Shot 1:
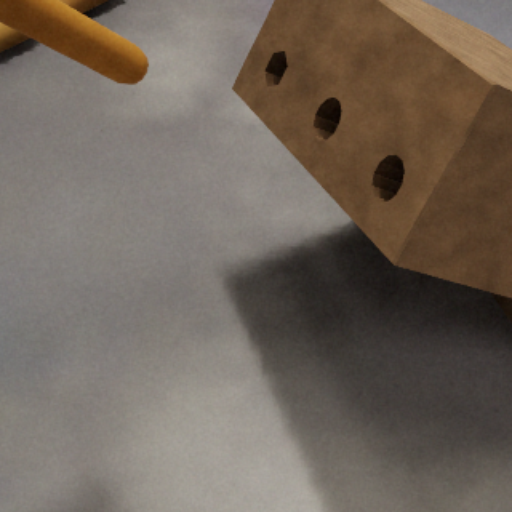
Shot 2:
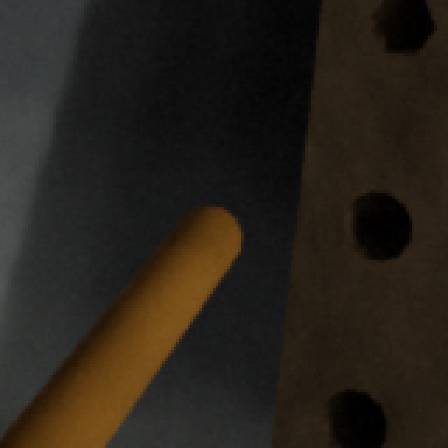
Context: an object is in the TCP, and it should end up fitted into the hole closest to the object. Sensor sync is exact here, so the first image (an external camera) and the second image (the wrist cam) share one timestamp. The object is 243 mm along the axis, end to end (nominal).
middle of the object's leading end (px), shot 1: (136, 69)
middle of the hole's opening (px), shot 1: (327, 119)
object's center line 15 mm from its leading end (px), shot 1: (63, 29)
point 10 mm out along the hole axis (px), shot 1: (281, 101)
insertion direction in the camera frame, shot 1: [0.74, 0.20, 0.64]
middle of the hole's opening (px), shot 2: (377, 226)
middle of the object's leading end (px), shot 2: (214, 230)
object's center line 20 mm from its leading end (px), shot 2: (155, 309)
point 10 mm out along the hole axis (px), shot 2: (344, 236)
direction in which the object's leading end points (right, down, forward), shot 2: [0.42, -0.31, 0.85]
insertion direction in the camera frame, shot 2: [0.58, -0.06, 0.81]
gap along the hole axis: 35 mm
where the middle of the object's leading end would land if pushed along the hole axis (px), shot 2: (347, 198)
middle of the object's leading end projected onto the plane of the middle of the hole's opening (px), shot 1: (311, 132)
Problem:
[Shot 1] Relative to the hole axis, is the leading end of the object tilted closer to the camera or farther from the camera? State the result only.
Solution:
farther
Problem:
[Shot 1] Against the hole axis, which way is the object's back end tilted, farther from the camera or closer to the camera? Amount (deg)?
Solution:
15° closer
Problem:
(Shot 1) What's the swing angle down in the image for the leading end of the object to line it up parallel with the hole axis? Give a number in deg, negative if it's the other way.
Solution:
-7
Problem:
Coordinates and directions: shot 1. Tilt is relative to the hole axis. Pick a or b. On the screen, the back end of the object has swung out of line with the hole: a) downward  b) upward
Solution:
b
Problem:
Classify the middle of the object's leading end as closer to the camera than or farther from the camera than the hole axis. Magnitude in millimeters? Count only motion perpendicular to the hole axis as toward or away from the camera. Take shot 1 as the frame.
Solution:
3 mm farther
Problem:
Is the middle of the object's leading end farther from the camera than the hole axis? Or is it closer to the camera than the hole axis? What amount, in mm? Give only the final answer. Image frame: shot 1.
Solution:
3 mm farther
